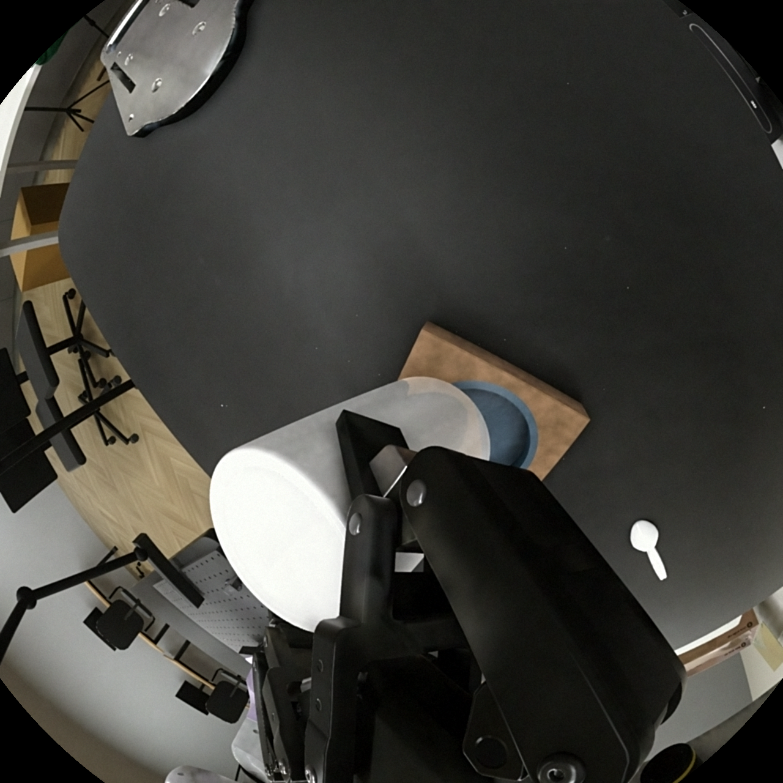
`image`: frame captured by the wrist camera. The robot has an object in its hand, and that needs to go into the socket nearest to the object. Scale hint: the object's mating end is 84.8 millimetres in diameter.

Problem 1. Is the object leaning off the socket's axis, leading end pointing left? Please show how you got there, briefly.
Leading end at [422, 444]
50 mm back along its center line: [386, 472]
If it were straight, that would be at [406, 498]
The difference has a component of 23.1 px left
At about 2.01 px/mm, that's 23.1 / 2.01 = 11.5 mm
Its tail end leans asin(11.5 / 50) = 13° that way, so its leading end points right
Answer: No

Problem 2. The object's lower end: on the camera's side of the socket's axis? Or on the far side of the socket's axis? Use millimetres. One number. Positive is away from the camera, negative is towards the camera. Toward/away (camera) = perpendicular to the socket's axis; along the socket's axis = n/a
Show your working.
Leading end at [422, 444], socket at [471, 443]
Gap along the axis ≈ 33.7 mm
Pushed straight in, it lands at [430, 418]
Its miss has a component of 18.3 px towards the camera
Scale that way ≈ 1.2 px/mm
Offset = 18.3 / 1.2 = 15.3 mm
Answer: -15.3

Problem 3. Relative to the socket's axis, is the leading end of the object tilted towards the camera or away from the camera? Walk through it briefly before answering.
Leading end at [422, 444]
50 mm back along its center line: [386, 472]
If it were straight, that would be at [406, 498]
The difference has a component of 18.0 px towards the camera
At about 1.5 px/mm, that's 18.0 / 1.5 = 12.0 mm
Its tail end leans asin(12.0 / 50) = 14° that way, so its leading end points away from the camera
Answer: Away
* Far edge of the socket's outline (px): [461, 488]
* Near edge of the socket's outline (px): [481, 389]
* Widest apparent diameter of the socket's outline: 118 px
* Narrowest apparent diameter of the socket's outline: 100 px
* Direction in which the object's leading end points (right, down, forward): [0.44, -0.13, 0.89]
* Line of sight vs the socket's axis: 33°
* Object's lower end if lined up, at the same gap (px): [468, 472]
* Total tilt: 19°
